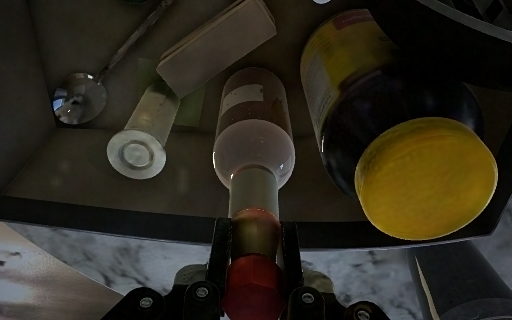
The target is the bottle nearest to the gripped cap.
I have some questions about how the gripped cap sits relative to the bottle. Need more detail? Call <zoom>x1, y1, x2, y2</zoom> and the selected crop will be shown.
<zoom>200, 220, 300, 320</zoom>
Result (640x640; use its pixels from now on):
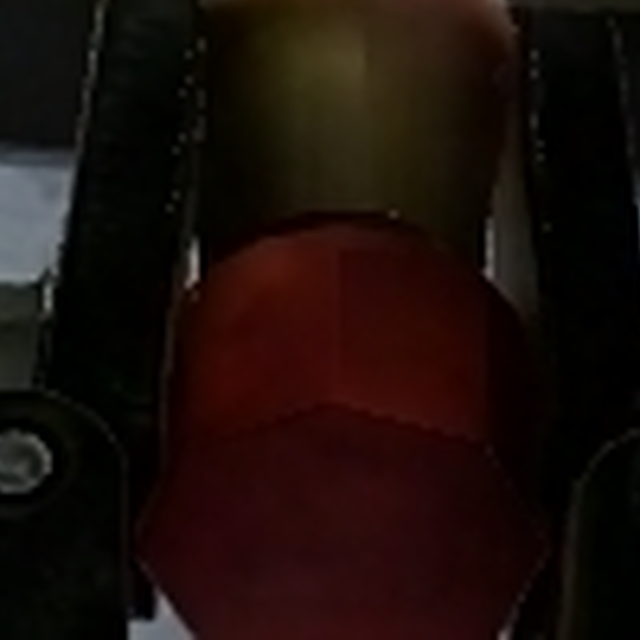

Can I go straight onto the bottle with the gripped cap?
Not yet. Tilt the gripped cap's rear end 4° to the far side, pivoting on its leading end. Then slide it straight on.
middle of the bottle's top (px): (341, 311)
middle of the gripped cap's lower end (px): (345, 370)
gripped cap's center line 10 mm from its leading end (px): (343, 493)
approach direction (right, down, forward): [0.00, -0.54, 0.84]
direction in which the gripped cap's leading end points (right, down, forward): [0.01, -0.48, 0.88]

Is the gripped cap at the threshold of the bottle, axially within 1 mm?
no
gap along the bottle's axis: 0.50 cm
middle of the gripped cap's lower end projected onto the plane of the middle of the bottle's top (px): (345, 310)
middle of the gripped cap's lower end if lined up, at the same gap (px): (341, 371)
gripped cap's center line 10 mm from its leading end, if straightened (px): (344, 500)
